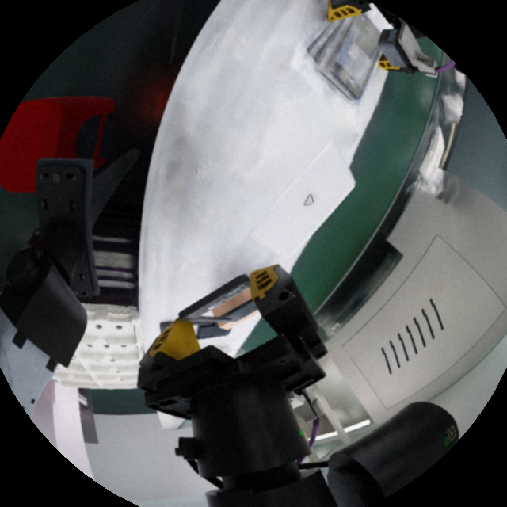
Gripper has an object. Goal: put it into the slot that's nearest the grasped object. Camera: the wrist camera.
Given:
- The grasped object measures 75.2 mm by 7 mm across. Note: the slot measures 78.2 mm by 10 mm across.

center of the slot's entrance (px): (243, 307)
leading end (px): (254, 309)
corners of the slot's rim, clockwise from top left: (222, 315), (261, 293), (264, 298), (224, 320)
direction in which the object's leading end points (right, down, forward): [0.25, 0.33, 0.91]
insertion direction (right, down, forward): [0.20, 0.45, 0.87]
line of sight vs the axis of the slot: 18.5 degrees
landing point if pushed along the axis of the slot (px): (255, 309)
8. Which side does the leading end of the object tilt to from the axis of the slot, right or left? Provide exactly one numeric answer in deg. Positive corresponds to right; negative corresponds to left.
2.7
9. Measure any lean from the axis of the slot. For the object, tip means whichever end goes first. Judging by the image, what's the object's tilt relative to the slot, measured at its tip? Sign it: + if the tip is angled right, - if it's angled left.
2.7°
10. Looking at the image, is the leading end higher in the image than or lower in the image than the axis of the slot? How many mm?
5.3 mm lower
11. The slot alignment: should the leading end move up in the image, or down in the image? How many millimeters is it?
5.3 mm up
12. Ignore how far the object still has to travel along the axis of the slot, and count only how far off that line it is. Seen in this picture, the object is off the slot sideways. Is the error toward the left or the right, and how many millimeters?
Toward the right, 21.1 mm
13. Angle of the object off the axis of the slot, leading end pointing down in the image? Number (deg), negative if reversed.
-7.7
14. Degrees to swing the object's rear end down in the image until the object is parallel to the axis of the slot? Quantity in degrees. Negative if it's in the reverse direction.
-7.7
